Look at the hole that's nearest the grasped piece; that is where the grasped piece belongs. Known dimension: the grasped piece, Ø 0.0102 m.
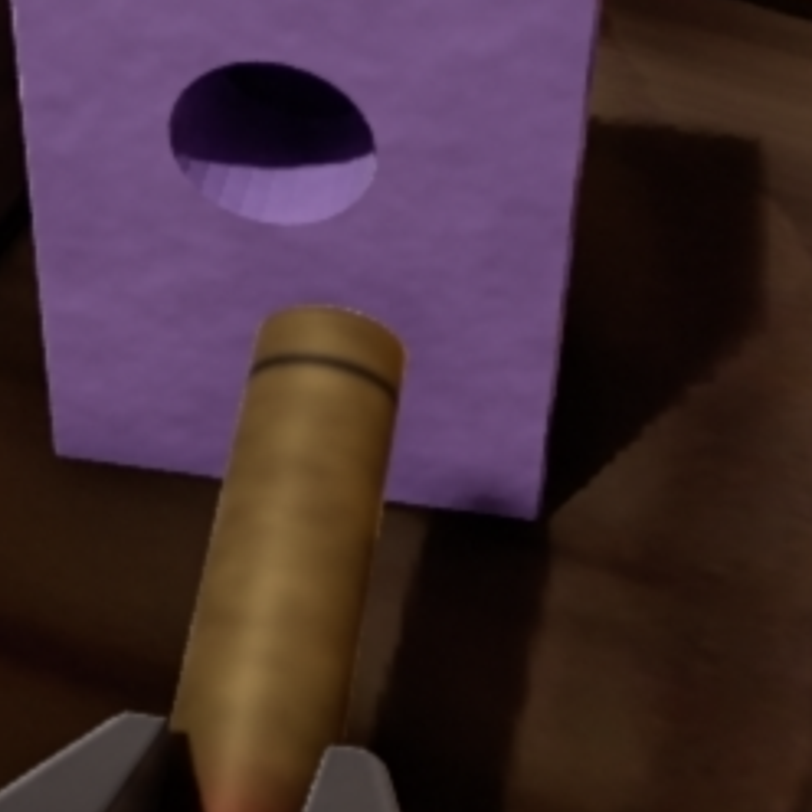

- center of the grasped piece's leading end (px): [335, 325]
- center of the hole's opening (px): [272, 145]
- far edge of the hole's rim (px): [253, 219]
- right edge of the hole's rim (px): [374, 173]
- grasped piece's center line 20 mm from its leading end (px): [280, 612]
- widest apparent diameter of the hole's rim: 211 px
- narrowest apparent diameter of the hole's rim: 157 px
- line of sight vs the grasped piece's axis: 61.5°
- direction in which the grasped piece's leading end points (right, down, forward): [0.13, -0.76, 0.64]
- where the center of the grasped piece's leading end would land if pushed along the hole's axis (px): [371, 175]
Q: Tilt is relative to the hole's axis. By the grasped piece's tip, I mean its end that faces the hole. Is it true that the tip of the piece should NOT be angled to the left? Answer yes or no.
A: yes
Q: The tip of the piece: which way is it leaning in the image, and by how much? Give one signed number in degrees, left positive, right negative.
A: 3.0°
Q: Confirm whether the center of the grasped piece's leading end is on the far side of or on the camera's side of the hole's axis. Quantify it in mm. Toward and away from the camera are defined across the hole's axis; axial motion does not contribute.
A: 0.3 mm to the far side
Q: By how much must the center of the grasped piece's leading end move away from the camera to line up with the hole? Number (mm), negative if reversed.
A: -0.3
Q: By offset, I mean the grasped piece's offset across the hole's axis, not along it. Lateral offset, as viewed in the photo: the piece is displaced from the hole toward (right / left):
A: Right
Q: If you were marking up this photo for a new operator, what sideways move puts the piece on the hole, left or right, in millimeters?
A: Left, 7.7 mm
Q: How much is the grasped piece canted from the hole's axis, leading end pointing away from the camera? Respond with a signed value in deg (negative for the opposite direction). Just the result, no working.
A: -15.0
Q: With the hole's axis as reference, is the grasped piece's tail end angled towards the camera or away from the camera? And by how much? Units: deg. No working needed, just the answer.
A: 15.0° away
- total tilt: 15.2°
